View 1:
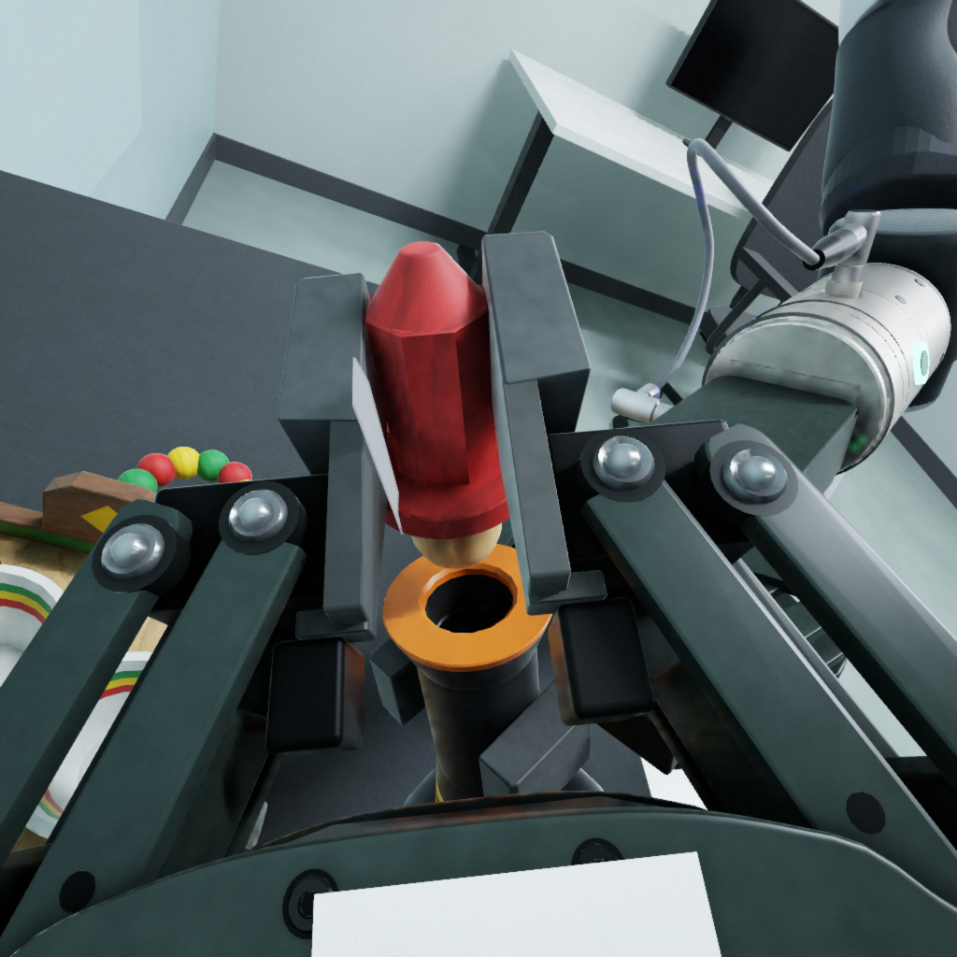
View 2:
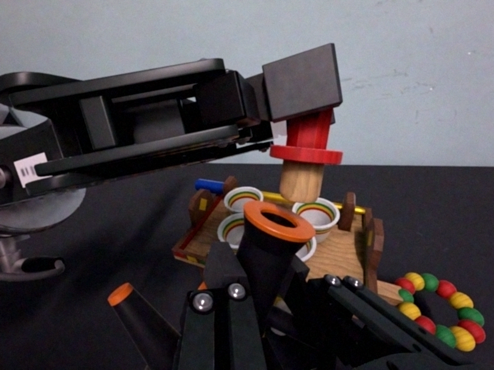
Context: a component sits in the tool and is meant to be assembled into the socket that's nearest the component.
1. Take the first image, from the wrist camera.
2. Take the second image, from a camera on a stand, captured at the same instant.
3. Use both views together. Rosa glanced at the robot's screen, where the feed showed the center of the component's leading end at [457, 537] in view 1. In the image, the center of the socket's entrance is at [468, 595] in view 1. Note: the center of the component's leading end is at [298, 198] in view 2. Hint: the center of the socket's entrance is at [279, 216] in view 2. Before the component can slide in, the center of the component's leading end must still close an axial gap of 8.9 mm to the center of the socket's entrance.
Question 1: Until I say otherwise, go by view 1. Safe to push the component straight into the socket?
No. Swing the component's back end 13 degrees farther from the camera, pivoting on its leading end. Move the component 0.38 cm closer to the camera. Then guide it straight in.
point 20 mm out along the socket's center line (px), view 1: [453, 491]
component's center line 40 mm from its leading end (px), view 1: [426, 298]
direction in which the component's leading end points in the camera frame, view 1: [0.06, 0.71, 0.70]
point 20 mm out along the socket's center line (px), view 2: [299, 165]
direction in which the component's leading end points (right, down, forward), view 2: [-0.09, 0.97, 0.21]
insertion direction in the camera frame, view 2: [-0.31, 0.92, 0.24]
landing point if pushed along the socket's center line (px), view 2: [289, 220]
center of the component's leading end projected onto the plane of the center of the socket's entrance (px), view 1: [463, 579]

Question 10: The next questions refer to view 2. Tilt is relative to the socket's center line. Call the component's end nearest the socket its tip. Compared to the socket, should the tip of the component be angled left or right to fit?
Left.
